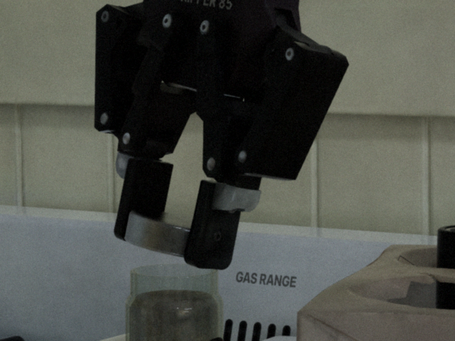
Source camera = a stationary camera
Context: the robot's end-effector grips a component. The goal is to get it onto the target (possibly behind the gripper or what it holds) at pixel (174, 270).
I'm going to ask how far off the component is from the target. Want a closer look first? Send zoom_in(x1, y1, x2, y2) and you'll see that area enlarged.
zoom_in(80, 140, 240, 300)
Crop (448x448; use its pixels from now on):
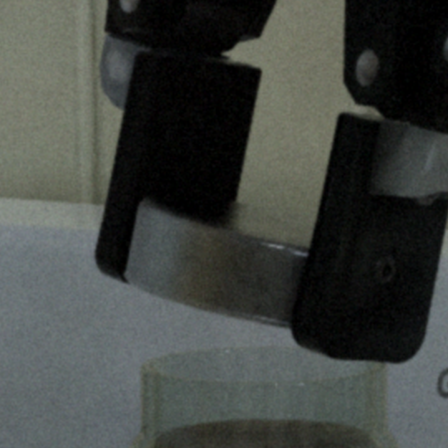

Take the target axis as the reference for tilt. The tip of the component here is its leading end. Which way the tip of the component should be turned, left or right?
It should be turned to the right.

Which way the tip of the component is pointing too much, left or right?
It points too much to the left.

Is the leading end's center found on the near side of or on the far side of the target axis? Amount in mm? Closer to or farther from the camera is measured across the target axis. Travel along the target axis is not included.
0 mm

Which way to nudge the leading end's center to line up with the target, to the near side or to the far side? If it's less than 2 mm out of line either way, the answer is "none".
none
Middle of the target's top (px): (264, 364)
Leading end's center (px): (263, 304)
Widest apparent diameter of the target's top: 248 px
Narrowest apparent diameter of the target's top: 37 px
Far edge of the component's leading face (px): (263, 285)
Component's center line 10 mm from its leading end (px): (275, 243)
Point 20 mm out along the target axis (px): (263, 238)
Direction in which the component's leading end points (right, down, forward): [-0.20, 0.98, 0.08]
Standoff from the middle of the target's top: 9 mm
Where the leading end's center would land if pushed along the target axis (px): (263, 364)
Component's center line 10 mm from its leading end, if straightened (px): (263, 241)
